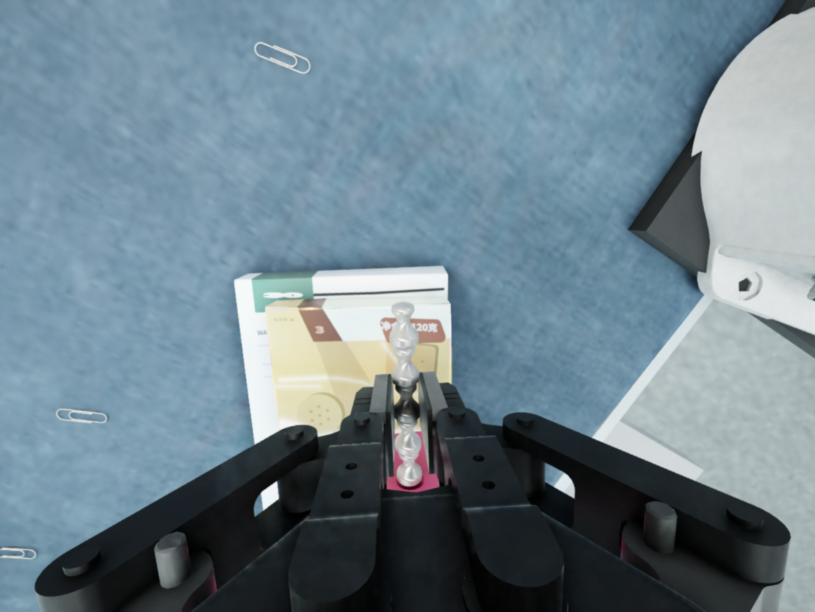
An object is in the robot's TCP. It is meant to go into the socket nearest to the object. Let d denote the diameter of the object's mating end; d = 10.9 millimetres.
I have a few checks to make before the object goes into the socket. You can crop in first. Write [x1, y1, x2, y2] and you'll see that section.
[350, 400, 460, 510]
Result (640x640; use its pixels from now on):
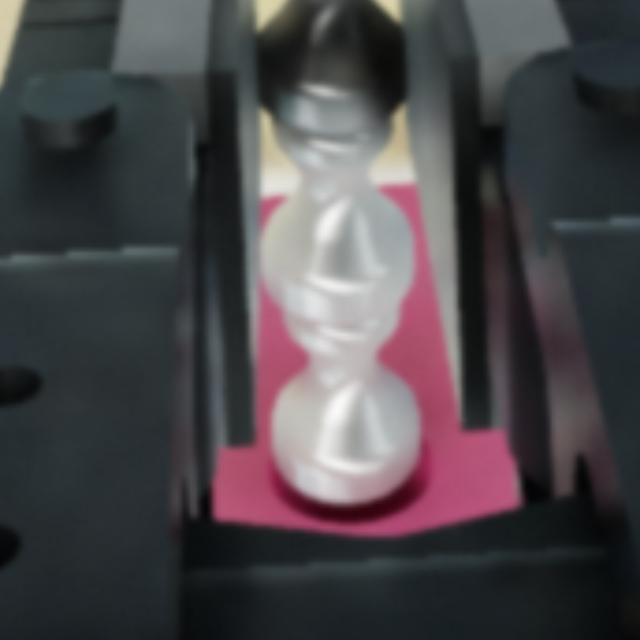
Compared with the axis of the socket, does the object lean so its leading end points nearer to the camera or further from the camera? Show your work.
Leading end at [347, 454]
30 mm back along its center line: [333, 115]
If it were straight, that would be at [334, 89]
The difference has a component of 23.1 px nearer to the camera
At about 7.3 px/mm, that's 23.1 / 7.3 = 3.2 mm
Its rear end leans asin(3.2 / 30) = 6° that way, so its leading end points further from the camera
Answer: further
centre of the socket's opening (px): [350, 466]
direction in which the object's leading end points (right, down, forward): [0.03, 0.94, 0.34]
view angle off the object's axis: 46°
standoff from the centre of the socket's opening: 0.8 mm
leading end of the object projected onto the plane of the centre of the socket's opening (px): [347, 464]
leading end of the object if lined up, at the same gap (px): [350, 456]
